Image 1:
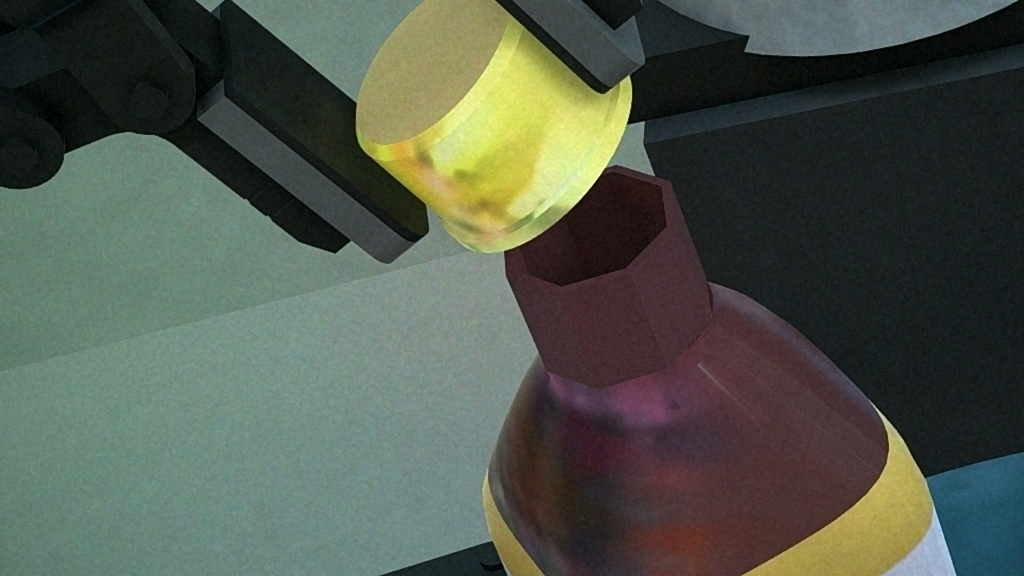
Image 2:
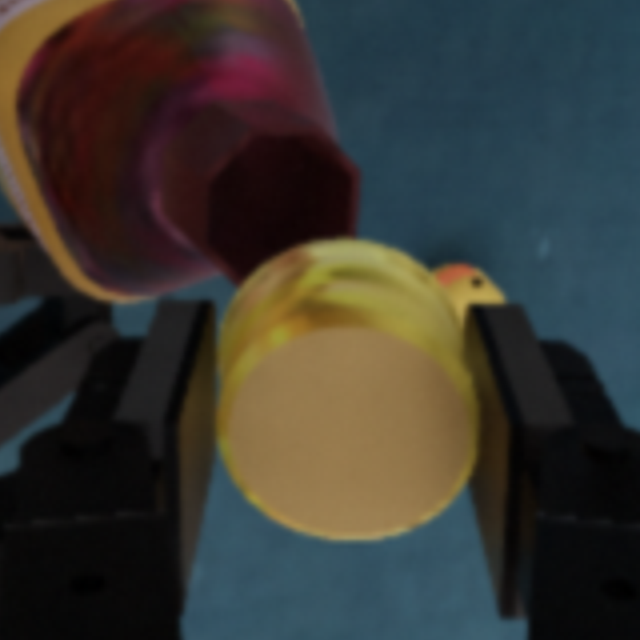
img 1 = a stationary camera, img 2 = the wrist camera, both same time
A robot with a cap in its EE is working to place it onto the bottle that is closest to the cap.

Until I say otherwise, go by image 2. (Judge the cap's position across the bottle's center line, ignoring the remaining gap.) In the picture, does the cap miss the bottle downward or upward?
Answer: It misses downward in the picture.

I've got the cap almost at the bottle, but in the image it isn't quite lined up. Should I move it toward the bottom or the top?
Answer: top

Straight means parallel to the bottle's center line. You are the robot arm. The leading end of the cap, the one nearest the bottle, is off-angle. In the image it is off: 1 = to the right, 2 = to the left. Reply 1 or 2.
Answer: 1

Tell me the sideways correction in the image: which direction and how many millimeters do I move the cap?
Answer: Right, 1 mm

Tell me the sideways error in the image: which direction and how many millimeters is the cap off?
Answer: Left, 1 mm

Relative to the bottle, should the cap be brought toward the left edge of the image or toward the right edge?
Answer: It should be brought toward the right edge.
